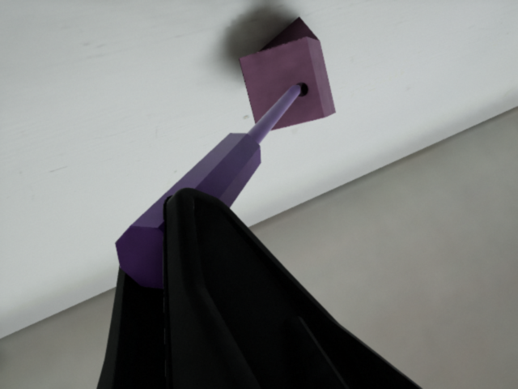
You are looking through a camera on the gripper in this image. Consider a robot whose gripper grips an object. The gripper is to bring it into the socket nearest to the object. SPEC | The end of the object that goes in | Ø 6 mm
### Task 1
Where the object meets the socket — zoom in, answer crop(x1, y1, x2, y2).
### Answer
crop(260, 40, 360, 140)
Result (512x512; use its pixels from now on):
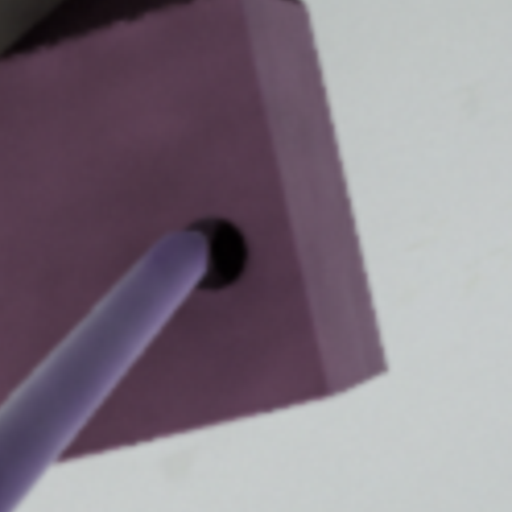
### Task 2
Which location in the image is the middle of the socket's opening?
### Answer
[211, 253]
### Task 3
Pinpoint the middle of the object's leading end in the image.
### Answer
[197, 238]
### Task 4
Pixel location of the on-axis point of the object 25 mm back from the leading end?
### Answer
[159, 282]
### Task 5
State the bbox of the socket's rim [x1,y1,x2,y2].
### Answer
[175, 216, 246, 290]
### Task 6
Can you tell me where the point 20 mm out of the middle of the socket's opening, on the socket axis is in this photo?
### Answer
[165, 259]
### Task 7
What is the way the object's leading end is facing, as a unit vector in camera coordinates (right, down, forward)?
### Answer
[0.24, -0.40, 0.89]
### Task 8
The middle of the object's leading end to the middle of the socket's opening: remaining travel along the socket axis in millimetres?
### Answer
Unclear from nearly end-on: roughly 0 to 27 mm. A look from the side would help.
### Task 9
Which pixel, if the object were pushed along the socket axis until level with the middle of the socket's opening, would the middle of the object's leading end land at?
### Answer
[204, 237]
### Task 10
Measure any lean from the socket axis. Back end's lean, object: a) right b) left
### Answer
a
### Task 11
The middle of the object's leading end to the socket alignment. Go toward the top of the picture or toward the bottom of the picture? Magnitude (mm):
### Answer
2 mm down
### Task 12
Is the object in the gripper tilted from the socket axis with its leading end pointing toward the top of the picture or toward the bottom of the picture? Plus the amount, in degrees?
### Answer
9 degrees up
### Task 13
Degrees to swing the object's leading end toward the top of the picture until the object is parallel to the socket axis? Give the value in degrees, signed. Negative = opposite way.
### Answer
-9
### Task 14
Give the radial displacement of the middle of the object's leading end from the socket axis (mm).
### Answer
2
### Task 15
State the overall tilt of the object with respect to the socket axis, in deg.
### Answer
10
